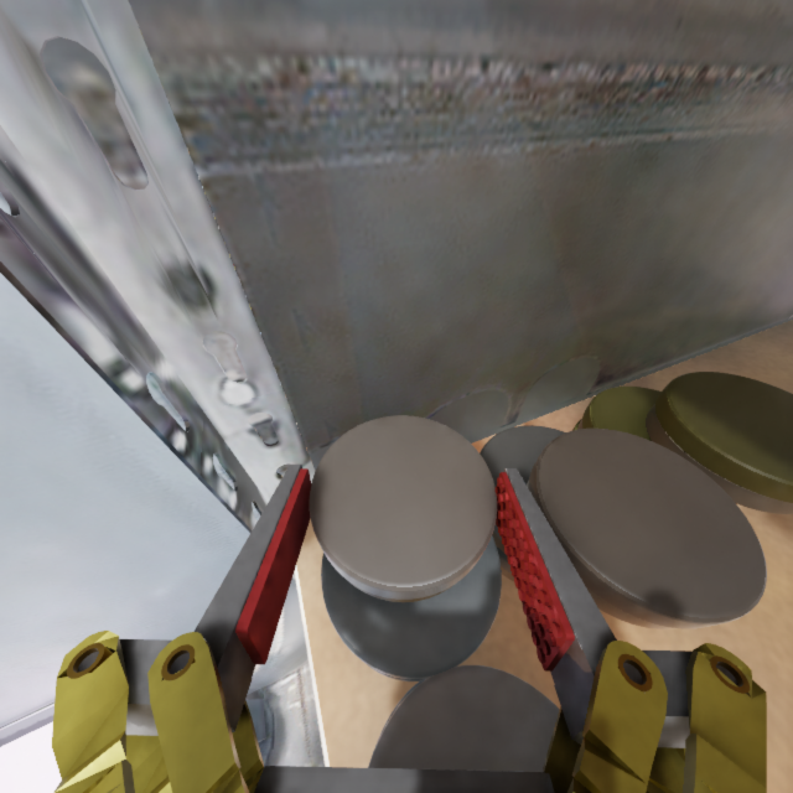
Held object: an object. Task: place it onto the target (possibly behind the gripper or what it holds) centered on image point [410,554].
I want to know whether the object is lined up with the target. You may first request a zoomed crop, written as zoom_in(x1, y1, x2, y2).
zoom_in(170, 290, 620, 740)
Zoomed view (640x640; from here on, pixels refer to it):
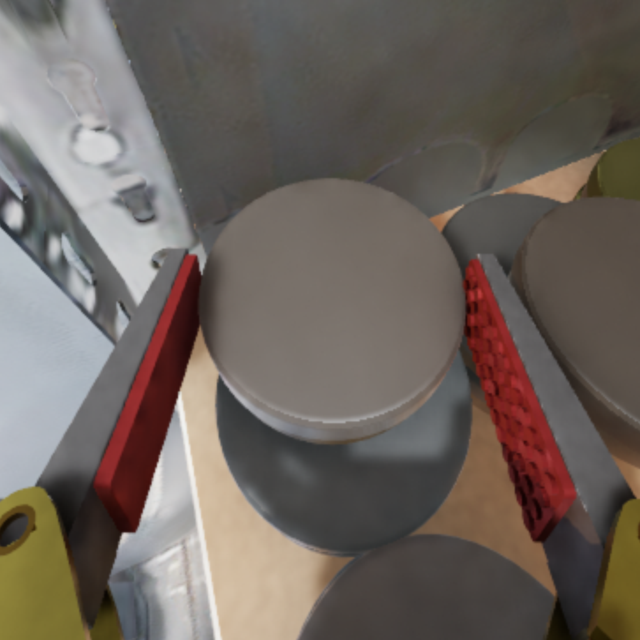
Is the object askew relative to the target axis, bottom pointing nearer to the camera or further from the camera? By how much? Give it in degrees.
0°
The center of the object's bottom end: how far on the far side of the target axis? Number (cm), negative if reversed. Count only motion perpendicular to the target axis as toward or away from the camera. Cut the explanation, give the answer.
1.97
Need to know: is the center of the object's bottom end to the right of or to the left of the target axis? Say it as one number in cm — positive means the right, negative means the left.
-0.43
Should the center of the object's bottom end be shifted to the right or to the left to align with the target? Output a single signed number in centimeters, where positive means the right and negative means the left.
0.43
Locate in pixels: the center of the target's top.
(342, 376)
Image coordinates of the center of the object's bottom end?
(330, 311)
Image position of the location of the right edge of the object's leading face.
(443, 316)
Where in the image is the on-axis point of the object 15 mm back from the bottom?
(331, 290)
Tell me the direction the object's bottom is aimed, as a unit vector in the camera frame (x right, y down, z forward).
[0.00, 0.71, 0.70]
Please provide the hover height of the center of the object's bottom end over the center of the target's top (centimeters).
0.22
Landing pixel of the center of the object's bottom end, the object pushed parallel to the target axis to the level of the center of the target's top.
(330, 314)
